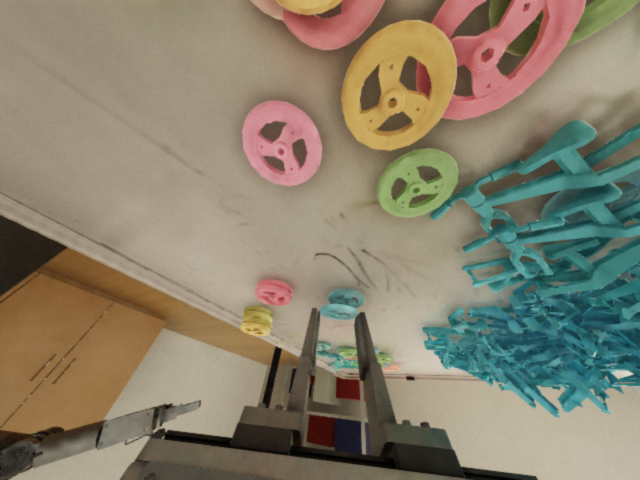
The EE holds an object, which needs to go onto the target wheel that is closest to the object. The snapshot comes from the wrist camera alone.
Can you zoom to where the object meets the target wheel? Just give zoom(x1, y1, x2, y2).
zoom(310, 260, 410, 360)
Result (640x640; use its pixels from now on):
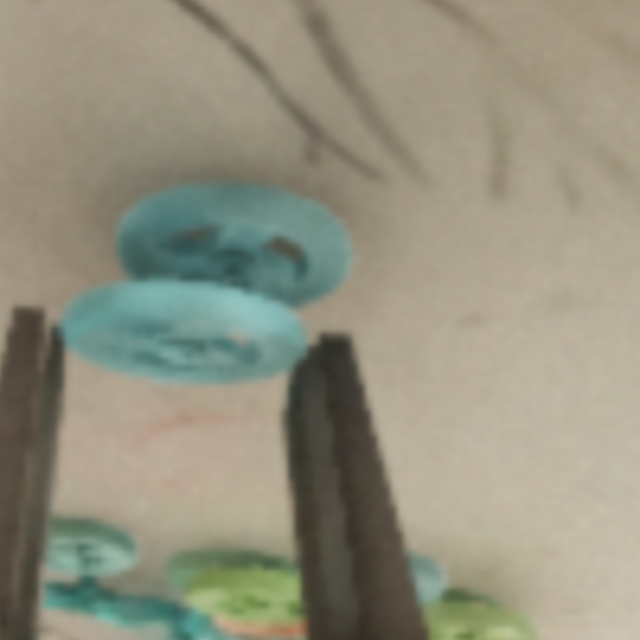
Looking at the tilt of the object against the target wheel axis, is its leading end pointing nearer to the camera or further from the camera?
nearer
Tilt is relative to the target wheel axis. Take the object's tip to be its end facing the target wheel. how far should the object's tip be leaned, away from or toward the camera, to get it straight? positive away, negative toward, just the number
+6°
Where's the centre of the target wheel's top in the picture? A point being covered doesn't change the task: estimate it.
(231, 270)
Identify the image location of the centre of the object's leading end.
(182, 315)
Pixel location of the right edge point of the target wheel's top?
(350, 277)
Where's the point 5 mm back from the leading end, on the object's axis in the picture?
(181, 356)
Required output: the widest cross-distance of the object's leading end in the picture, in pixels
240
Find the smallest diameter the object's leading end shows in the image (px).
76
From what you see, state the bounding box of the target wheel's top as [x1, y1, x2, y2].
[116, 212, 349, 319]
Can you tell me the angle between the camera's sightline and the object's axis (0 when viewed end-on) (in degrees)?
73
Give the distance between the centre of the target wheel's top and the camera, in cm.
16.3 cm
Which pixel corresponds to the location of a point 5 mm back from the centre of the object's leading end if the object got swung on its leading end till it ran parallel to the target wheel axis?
(181, 354)
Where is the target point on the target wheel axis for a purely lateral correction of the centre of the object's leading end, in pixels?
(231, 317)
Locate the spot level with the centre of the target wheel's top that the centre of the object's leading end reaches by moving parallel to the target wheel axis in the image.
(184, 267)
